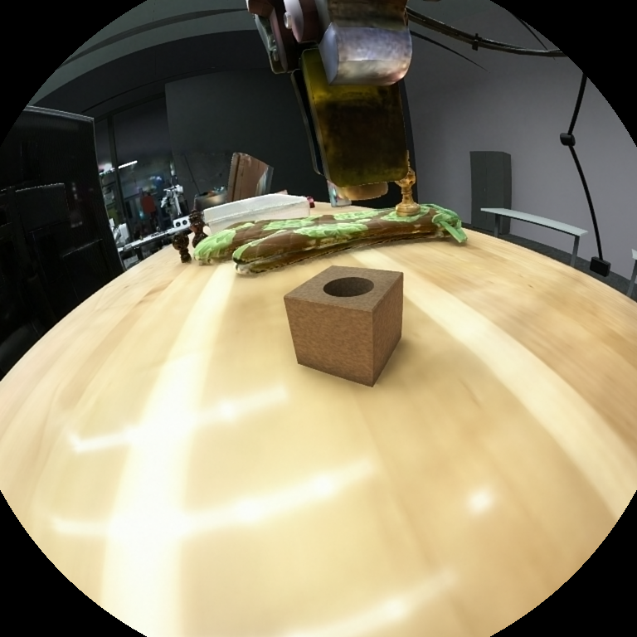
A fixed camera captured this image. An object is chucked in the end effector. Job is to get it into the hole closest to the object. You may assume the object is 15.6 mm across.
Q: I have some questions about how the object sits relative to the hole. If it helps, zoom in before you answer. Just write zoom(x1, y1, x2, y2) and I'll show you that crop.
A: zoom(290, 170, 440, 320)
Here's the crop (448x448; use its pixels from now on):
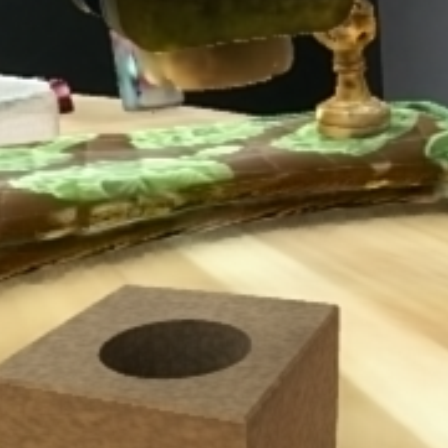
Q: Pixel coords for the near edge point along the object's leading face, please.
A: [225, 95]
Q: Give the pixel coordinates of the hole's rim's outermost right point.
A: [252, 342]
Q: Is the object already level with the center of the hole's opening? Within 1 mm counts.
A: No
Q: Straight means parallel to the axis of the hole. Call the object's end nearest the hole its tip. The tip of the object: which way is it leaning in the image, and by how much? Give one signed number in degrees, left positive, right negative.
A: -3°
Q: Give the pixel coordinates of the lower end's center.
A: [219, 75]
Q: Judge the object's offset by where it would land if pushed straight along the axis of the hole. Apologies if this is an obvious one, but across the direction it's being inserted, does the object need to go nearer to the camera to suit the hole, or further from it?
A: nearer
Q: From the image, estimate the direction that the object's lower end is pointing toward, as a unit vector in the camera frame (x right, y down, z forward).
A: [0.20, 0.73, 0.66]
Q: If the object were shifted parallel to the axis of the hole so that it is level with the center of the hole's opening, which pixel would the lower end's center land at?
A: [237, 328]
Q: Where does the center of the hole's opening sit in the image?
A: [175, 346]
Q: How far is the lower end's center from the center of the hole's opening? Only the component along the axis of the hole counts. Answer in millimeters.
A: 28.5 mm
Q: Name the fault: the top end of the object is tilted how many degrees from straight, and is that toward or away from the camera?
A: 13 degrees toward the camera
